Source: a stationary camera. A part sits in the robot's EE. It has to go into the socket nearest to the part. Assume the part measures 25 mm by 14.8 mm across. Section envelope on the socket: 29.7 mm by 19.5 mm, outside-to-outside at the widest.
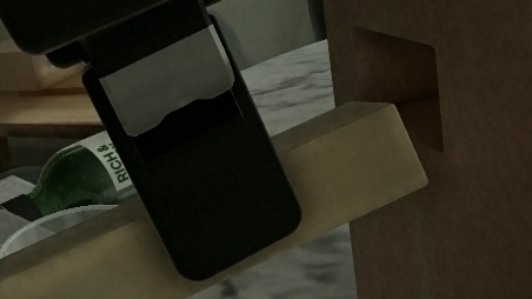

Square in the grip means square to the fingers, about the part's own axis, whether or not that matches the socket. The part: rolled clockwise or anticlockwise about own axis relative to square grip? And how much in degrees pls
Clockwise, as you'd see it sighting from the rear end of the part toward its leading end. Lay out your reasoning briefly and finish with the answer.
Across its leading end, its midline runs from [371, 100] to [404, 175]
Square in the fingers, that would run from [374, 101] to [400, 173]
So it's rolled about 12° anticlockwise
Answer: 12° anticlockwise

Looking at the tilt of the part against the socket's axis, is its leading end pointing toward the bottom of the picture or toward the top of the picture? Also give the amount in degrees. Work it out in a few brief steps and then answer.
Leading end at [387, 138]
50 mm back along its center line: [134, 254]
If it were straight, that would be at [118, 206]
The difference has a component of 53.8 px toward the bottom of the picture
At about 6.03 px/mm, that's 53.8 / 6.03 = 8.9 mm
Its rear end leans asin(8.9 / 50) = 10° that way, so its leading end points toward the top of the picture
Answer: 10° up

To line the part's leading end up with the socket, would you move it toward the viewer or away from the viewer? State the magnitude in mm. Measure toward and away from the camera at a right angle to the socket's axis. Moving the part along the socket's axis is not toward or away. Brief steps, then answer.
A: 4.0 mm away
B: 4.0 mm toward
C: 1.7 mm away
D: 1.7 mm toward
Leading end at [387, 138], socket at [394, 83]
Gap along the axis ≈ 6.3 mm
Pushed straight in, it lands at [418, 130]
Its miss has a component of 10.3 px toward the viewer
Scale that way ≈ 2.6 px/mm
Offset = 10.3 / 2.6 = 4.0 mm
Answer: A

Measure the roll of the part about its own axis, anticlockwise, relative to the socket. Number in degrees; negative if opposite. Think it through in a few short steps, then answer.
Across its leading end, its midline runs from [371, 100] to [404, 175]
Matched to the socket, that would run from [375, 102] to [399, 172]
So it's rolled about 15° anticlockwise
Answer: 15

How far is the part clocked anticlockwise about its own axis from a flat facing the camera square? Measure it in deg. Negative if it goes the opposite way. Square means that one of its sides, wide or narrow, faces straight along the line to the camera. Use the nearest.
-11

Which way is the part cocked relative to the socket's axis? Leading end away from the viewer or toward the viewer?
toward

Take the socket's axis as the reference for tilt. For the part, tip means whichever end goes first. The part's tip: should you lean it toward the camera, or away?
away

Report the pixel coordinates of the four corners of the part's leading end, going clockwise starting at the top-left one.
[351, 100], [395, 101], [431, 184], [381, 167]

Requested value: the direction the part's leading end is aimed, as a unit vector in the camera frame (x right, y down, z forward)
[0.91, -0.39, 0.10]

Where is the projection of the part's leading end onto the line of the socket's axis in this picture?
[364, 90]
